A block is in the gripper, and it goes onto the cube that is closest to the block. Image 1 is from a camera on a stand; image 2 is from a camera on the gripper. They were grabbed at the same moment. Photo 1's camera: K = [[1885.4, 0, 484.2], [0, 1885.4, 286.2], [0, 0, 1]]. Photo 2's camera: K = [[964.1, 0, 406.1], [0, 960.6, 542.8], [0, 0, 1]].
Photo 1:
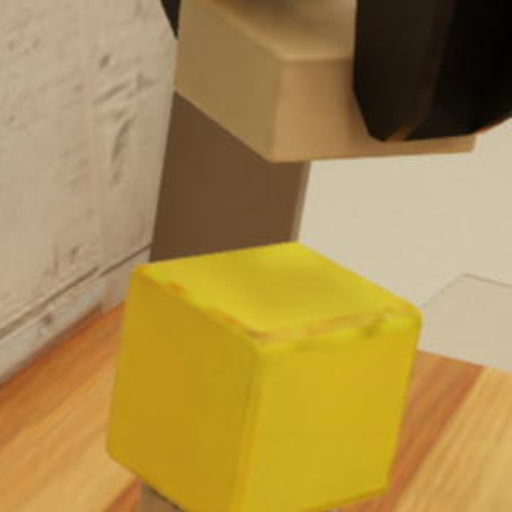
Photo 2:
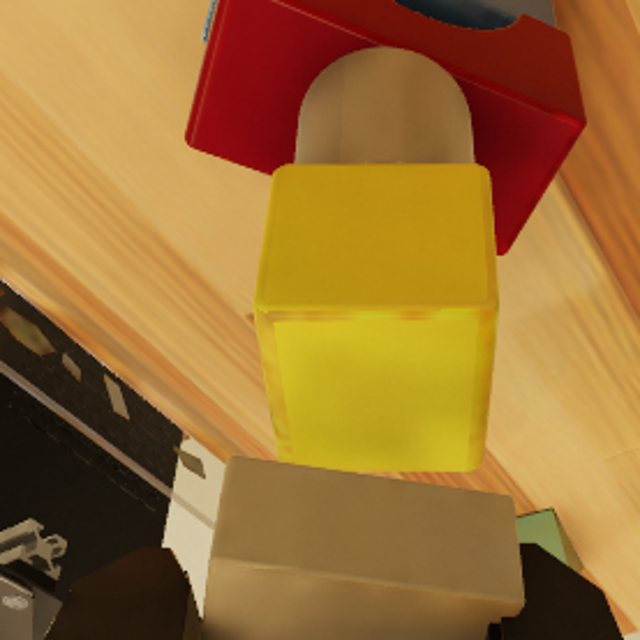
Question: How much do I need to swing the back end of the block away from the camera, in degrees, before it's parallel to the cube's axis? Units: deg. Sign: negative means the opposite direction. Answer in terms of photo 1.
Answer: 1
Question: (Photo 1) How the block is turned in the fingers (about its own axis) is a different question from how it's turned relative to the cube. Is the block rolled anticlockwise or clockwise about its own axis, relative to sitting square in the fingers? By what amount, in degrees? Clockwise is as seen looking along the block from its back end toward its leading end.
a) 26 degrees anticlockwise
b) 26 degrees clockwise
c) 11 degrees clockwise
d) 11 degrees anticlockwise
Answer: c
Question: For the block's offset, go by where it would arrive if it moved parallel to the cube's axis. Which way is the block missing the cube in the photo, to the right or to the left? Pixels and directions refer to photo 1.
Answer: It's missing it to the right.
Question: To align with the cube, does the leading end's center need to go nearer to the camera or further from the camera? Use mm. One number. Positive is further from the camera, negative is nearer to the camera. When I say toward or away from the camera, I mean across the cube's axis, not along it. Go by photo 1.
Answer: 2.2
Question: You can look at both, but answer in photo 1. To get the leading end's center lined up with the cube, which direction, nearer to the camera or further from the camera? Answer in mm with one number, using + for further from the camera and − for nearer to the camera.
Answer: 2.2
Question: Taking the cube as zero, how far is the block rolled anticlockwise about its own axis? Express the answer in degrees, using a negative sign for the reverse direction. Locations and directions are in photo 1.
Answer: -13
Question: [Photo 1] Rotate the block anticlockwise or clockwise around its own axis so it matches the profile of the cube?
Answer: anticlockwise
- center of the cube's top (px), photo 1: [281, 283]
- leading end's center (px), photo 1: [321, 121]
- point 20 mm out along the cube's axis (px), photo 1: [305, 143]
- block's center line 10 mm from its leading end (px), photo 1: [330, 47]
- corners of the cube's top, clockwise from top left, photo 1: [131, 257], [298, 235], [428, 309], [261, 338]
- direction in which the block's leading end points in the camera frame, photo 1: [-0.15, 0.92, 0.37]
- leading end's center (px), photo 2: [349, 558]
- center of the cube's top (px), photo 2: [378, 404]
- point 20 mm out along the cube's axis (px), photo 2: [374, 531]
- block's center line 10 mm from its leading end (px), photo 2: [346, 633]
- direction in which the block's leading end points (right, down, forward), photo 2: [-0.01, -0.79, 0.62]
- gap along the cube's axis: 24.0 mm
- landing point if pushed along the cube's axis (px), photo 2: [356, 401]
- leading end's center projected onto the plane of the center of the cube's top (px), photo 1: [291, 291]
